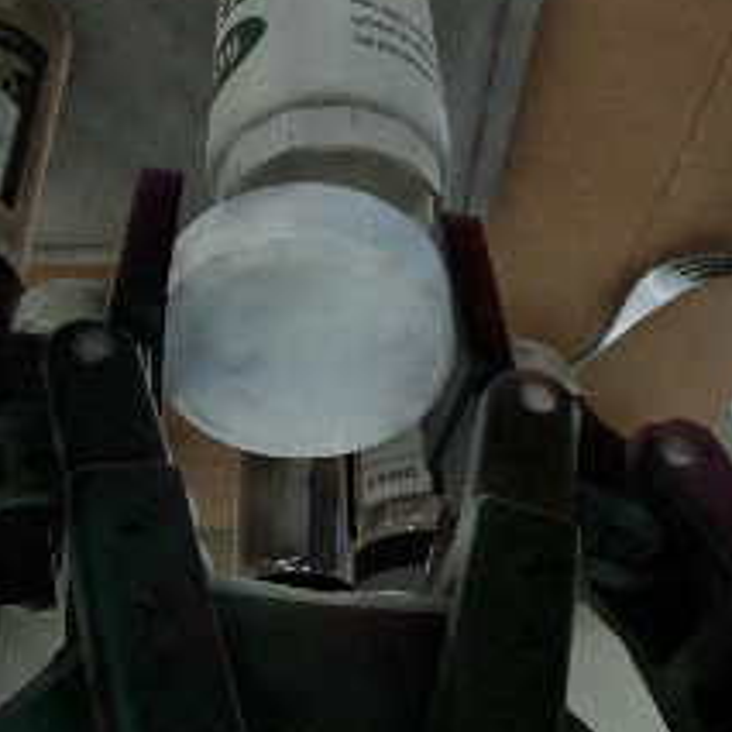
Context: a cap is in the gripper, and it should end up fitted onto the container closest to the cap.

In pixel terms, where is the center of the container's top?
[330, 223]
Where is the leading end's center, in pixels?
[303, 301]
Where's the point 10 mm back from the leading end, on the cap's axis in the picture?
[303, 349]
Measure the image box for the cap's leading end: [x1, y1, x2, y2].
[158, 181, 448, 401]
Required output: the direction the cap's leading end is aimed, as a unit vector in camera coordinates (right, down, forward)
[0.02, -0.64, 0.77]
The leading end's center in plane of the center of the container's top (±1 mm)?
no
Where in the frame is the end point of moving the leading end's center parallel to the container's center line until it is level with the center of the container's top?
[301, 205]
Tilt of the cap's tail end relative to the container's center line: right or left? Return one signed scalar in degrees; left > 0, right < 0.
0
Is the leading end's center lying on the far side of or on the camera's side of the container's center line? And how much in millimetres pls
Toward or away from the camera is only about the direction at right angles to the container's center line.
4.5 mm to the camera's side
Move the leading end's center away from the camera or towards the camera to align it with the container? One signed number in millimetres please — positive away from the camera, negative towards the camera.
+4.5
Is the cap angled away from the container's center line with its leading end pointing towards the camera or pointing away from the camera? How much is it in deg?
13° away
